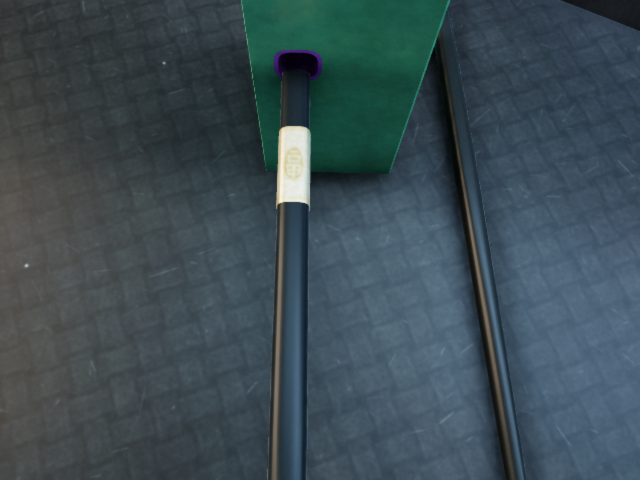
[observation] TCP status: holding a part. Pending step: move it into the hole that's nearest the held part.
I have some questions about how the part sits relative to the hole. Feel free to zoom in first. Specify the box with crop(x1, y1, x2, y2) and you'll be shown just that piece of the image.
crop(230, 40, 370, 180)
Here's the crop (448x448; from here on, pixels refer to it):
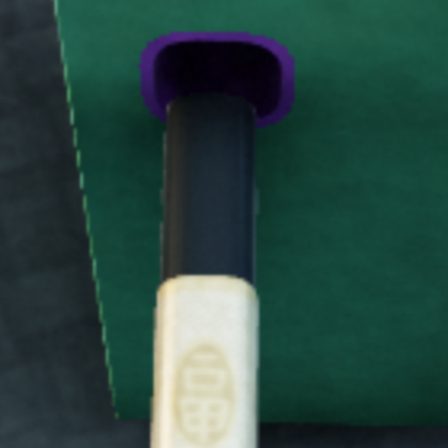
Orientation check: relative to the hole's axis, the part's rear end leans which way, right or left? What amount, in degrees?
Right, 1°
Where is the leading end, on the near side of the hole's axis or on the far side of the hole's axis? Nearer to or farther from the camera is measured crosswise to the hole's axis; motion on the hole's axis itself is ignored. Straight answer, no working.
Far side
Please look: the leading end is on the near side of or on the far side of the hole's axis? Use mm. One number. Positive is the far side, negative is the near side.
3
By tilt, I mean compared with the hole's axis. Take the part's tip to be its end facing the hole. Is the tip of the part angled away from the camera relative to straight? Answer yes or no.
yes
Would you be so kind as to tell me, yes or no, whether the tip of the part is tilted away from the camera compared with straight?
Yes
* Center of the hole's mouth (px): (217, 82)
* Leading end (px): (211, 117)
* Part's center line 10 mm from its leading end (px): (209, 222)
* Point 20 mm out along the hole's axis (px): (210, 310)
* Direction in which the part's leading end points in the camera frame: [0.00, -0.93, 0.37]
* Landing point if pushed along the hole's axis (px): (211, 108)
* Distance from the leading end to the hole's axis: 3 mm
